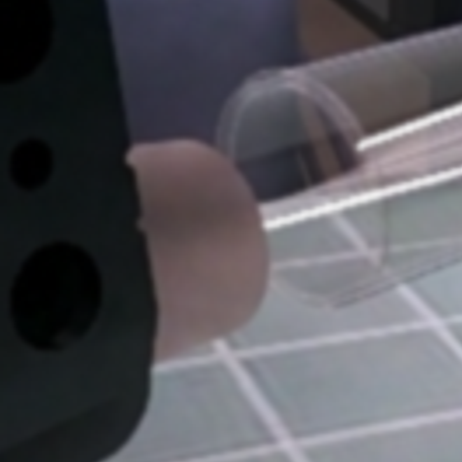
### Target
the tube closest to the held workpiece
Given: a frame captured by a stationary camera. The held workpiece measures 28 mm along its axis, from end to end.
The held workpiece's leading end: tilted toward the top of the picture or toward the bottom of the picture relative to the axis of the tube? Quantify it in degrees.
Down, 3°
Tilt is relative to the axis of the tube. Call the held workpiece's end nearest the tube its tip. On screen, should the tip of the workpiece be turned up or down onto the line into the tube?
up
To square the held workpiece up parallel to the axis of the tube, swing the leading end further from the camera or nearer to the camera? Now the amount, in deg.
Nearer, 1°
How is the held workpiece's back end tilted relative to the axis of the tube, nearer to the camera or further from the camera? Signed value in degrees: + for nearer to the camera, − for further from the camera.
1
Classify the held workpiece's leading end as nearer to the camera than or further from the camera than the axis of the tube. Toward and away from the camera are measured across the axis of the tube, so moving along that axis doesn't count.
Further
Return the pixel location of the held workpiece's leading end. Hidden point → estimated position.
(209, 236)
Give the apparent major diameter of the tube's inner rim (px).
217 px
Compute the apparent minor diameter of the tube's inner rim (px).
132 px
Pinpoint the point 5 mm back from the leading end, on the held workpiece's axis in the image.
(157, 250)
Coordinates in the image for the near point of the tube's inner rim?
(359, 173)
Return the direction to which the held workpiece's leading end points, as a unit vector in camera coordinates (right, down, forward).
[0.66, -0.25, 0.71]
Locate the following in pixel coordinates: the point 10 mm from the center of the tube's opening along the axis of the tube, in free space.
(190, 228)
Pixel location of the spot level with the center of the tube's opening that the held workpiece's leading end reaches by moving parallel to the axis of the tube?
(258, 220)
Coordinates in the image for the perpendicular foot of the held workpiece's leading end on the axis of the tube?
(243, 211)
